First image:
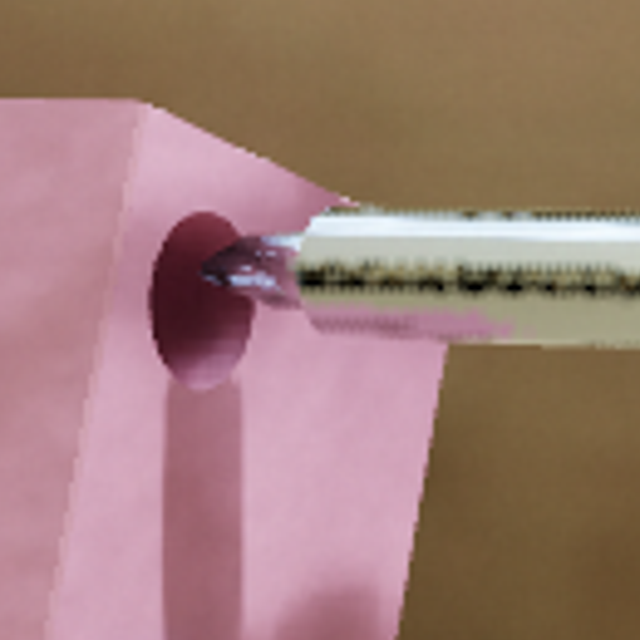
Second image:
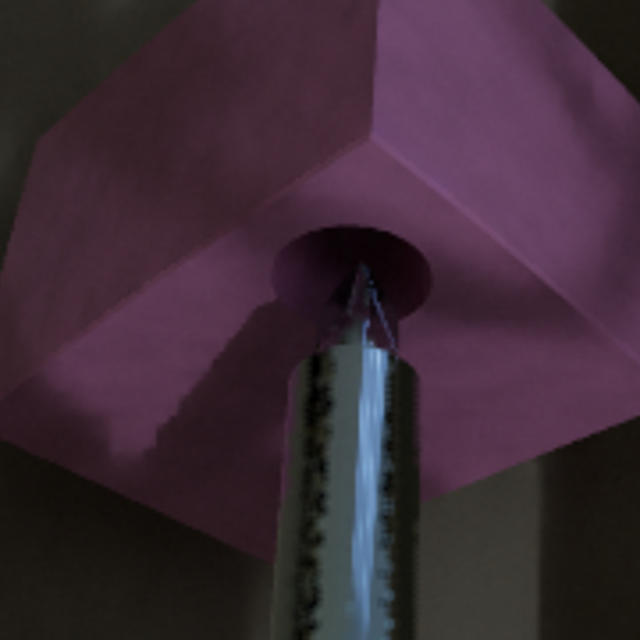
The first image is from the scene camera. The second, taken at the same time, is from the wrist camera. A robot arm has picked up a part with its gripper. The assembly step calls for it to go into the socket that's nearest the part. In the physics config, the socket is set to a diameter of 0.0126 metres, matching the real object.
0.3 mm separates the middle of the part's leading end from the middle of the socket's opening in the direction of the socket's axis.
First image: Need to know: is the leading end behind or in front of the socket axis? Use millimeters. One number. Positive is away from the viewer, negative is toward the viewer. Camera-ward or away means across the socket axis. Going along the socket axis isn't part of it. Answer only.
-0.5

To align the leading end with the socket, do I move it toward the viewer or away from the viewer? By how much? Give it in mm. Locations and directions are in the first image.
0.5 mm away

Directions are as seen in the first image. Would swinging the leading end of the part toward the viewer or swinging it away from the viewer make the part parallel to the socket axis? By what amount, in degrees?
0°

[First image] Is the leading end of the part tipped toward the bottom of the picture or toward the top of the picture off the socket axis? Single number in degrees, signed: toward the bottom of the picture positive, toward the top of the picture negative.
1

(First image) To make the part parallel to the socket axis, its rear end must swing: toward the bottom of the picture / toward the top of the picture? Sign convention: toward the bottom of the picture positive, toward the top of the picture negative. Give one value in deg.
1
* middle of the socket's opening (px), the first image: (202, 300)
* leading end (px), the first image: (203, 270)
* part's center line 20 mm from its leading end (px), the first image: (436, 274)
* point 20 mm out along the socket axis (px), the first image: (436, 308)
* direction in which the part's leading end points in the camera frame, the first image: [-0.85, -0.02, 0.53]
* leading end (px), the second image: (361, 266)
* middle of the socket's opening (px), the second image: (351, 279)
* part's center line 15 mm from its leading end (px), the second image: (353, 425)
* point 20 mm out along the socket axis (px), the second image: (339, 499)
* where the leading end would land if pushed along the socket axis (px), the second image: (361, 263)
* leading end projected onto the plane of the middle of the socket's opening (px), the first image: (199, 269)

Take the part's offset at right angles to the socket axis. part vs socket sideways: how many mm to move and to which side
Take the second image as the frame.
0.7 mm, left

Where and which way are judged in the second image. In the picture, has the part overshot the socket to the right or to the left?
It has overshot to the right.
